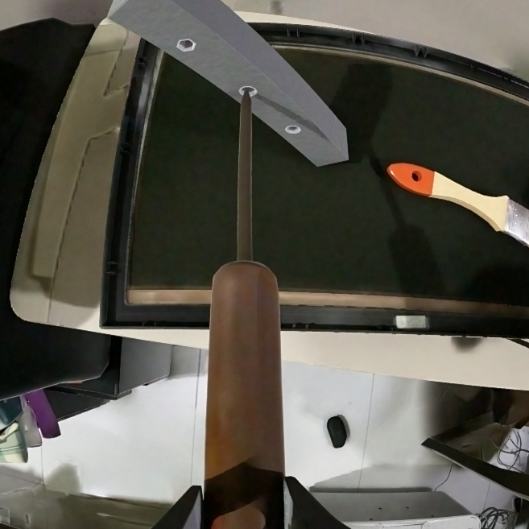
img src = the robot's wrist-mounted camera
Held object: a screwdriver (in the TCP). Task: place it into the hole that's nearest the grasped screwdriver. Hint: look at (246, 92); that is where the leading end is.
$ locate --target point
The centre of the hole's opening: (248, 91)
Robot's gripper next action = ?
Tilt the screwdriver's tail end 15° to the far side, pivoting on its leading end. Shift the screwdriver 1.5 mm to the far side. Then guide it straight in.

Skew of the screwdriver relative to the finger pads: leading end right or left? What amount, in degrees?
Right, 1°

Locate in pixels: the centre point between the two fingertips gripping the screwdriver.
(243, 496)

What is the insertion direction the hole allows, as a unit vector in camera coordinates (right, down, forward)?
[0.02, -1.00, 0.00]

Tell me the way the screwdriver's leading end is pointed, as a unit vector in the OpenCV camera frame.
[0.00, -0.97, 0.26]

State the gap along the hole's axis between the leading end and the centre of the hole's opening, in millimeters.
2.0 mm

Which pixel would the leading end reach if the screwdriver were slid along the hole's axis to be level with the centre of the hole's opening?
(246, 89)
